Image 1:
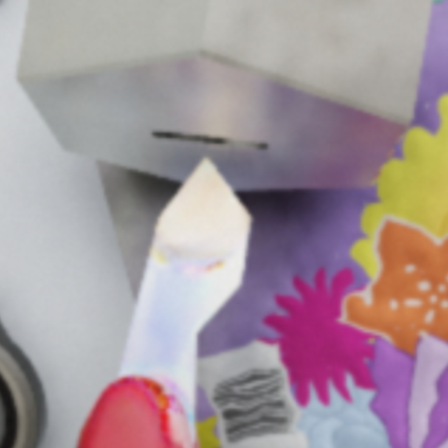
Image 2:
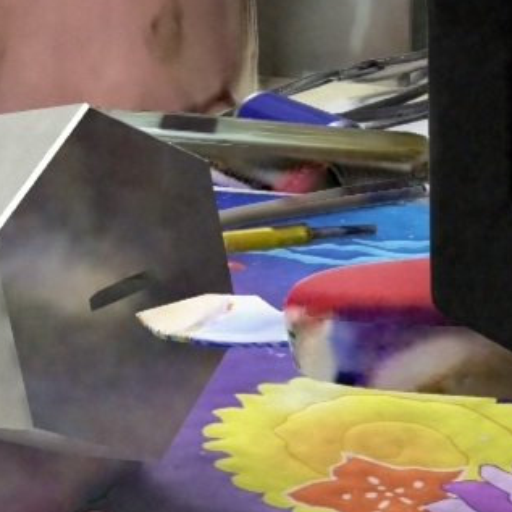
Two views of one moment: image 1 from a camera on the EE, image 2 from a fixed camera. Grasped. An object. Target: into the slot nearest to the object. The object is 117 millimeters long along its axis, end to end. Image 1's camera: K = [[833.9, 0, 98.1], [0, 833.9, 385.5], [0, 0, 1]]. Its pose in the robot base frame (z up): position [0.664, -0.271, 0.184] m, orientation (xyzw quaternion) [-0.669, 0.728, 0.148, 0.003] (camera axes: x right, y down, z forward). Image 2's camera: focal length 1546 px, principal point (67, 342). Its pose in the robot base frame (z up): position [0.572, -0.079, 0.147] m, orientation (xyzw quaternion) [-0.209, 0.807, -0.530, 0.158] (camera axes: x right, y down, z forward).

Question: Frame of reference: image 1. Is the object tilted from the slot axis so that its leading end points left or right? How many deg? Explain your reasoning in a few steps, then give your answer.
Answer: Leading end at (207, 157)
30 mm back along its center line: (187, 372)
If it were straight, that would be at (171, 370)
The difference has a component of 16.3 px right
At about 7.21 px/mm, that's 16.3 / 7.21 = 2.3 mm
Its tail end leans asin(2.3 / 30) = 4° that way, so its leading end points left
=> 4° left
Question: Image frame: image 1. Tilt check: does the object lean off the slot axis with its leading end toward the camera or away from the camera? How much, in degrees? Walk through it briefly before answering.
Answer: If it were straight, the object would be seen about 74° from end-on
It's seen about 74° from end-on
Its tail end leans 74 - 74 = 0°
=> 0°
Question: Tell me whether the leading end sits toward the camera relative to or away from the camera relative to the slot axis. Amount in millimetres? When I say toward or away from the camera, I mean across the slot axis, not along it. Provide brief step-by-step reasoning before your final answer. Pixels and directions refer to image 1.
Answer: Image 1: leading end at (207, 157), slot at (209, 139)
Image 2: leading end at (136, 315), slot at (126, 287)
Let g be the gap along the axis, d the offset away from image 1's camera, and s the offset to the right in image 1
s ≈ 0.2 mm
In image 1 it looks 2.4 mm out along the axis: 0.95 g + 0.3 d = 2.4
In image 2 it looks 4.1 mm across the axis (down is positive): 0.98 d - 0.18 s = 4.1
Solving: g = 1.2 mm, d = 4.2 mm
=> 4.2 mm away
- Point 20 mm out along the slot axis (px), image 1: (184, 286)
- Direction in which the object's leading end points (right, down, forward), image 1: [0.09, -1.00, -0.01]
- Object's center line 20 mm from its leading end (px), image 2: (250, 315)
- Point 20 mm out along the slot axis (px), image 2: (232, 286)
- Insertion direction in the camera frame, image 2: [-0.69, -0.01, 0.72]
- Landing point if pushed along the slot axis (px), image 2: (131, 315)
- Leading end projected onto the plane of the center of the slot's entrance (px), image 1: (208, 149)
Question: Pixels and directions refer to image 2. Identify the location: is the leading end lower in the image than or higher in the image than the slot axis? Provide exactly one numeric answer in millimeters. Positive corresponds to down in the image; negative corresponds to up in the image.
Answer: 4.1
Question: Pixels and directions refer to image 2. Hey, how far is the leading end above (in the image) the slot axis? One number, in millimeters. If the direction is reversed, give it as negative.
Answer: -4.1
